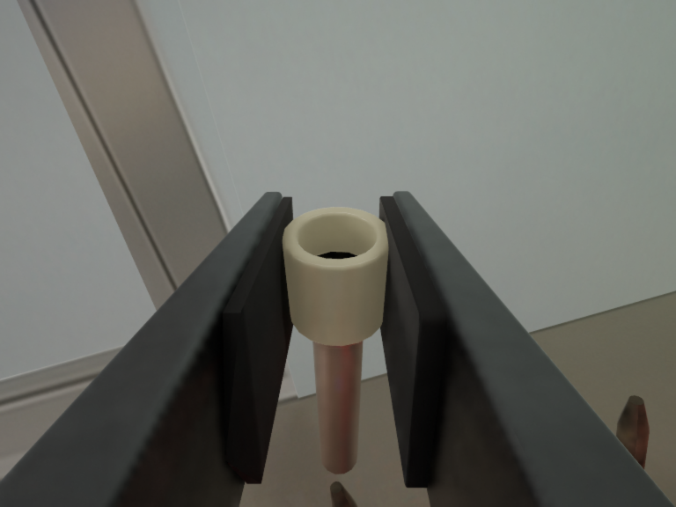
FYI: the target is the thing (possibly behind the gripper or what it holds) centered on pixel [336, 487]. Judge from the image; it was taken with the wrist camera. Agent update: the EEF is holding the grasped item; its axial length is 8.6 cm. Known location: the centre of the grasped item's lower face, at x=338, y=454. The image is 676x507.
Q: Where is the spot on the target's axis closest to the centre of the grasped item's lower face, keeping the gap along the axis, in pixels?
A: x=330, y=471
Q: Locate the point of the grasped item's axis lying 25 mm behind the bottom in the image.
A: x=338, y=411
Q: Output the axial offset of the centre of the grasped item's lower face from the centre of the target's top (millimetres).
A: 7.8
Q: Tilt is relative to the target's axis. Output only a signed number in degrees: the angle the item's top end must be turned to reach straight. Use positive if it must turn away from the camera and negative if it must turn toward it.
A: 15
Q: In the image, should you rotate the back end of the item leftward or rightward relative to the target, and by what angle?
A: Leftward, 9°
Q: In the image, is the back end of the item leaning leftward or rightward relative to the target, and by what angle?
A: Rightward, 9°
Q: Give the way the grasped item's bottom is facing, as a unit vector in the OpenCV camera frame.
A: [0.01, 0.80, 0.60]
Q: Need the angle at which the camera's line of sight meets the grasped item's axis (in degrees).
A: 26
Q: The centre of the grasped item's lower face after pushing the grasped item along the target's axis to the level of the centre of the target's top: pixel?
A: x=344, y=470
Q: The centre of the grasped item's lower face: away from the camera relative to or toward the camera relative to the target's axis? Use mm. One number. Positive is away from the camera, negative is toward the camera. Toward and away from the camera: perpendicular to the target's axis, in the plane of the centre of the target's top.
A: 4.2
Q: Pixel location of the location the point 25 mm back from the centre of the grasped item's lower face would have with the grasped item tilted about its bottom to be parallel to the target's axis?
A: x=319, y=399
